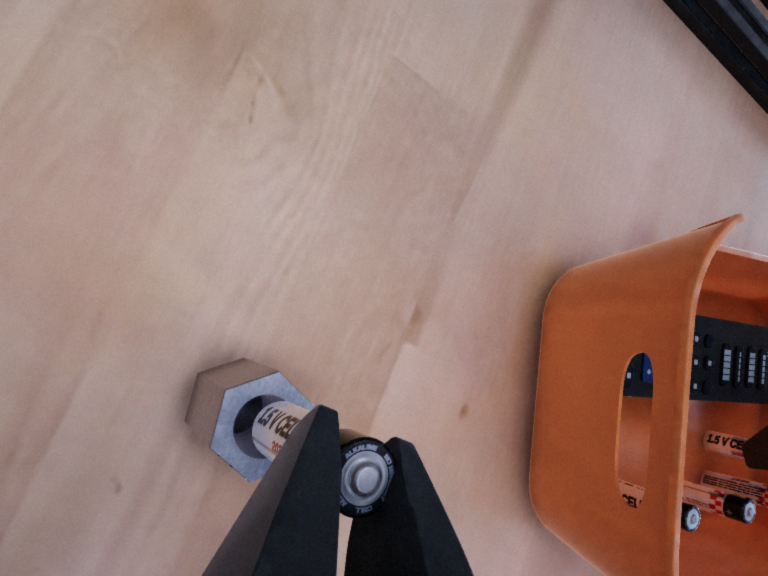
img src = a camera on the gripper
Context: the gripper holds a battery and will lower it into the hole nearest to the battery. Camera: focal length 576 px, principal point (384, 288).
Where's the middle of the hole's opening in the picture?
(265, 426)
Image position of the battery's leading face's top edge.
(278, 400)
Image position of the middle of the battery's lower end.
(278, 429)
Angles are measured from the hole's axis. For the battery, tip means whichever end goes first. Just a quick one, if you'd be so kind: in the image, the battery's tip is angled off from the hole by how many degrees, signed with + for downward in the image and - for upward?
+2°
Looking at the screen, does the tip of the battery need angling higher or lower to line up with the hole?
Higher
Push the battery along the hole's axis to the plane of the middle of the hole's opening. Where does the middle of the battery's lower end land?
(268, 422)
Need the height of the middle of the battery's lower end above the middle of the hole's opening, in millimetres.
9 mm
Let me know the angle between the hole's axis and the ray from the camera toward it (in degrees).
22 deg
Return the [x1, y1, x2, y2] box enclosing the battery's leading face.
[251, 400, 305, 457]
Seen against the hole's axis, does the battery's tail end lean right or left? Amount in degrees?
Left, 1 deg
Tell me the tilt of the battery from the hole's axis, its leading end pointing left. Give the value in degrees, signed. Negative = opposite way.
-1
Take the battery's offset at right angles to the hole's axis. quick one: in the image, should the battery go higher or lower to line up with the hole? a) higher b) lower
b
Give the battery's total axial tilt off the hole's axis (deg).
2 deg
